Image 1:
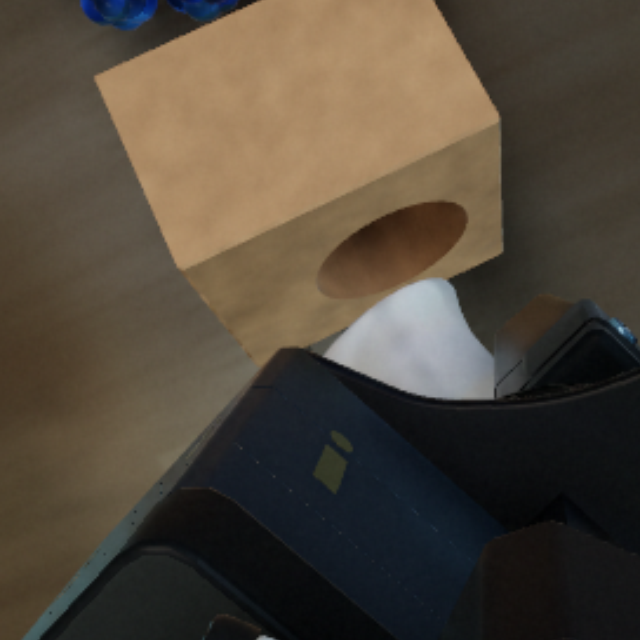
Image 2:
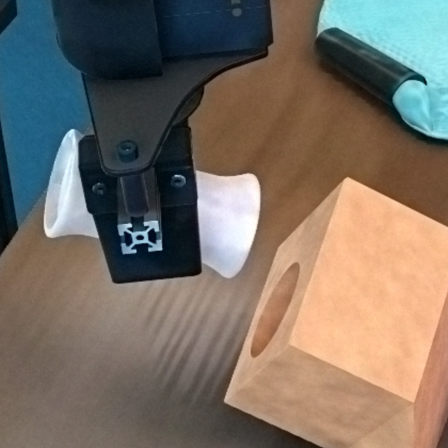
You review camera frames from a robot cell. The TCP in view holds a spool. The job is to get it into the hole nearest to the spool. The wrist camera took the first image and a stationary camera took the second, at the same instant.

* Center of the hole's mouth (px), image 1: (392, 252)
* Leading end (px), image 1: (378, 343)
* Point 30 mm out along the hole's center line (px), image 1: (466, 395)
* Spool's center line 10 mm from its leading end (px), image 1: (418, 389)
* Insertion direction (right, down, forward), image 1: [-0.43, -0.86, 0.29]
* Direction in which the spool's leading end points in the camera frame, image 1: [-0.63, -0.72, 0.28]
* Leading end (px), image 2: (241, 226)
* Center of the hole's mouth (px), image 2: (274, 309)
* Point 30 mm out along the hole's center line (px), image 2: (180, 265)
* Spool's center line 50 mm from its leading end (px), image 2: (66, 184)
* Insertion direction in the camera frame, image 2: [0.88, 0.41, 0.22]
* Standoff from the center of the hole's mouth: 20.8 mm
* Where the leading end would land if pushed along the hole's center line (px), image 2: (307, 258)
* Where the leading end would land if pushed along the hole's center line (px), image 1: (326, 236)
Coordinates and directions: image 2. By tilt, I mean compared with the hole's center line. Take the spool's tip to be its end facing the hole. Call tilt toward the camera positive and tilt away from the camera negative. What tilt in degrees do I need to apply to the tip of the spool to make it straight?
+7°
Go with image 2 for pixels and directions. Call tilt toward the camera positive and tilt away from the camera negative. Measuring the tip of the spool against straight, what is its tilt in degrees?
-7°
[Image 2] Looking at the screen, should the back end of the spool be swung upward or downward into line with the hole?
upward
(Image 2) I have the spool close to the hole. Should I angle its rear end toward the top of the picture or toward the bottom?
Top
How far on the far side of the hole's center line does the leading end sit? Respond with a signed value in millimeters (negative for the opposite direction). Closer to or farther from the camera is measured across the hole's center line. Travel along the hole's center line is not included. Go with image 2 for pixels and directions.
-10.3
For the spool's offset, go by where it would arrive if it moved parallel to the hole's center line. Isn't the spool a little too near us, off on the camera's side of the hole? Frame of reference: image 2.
Yes
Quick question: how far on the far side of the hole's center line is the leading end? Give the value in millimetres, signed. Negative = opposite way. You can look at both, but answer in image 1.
-17.8
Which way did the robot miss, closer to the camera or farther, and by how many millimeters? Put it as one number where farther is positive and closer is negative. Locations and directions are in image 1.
-17.8 mm
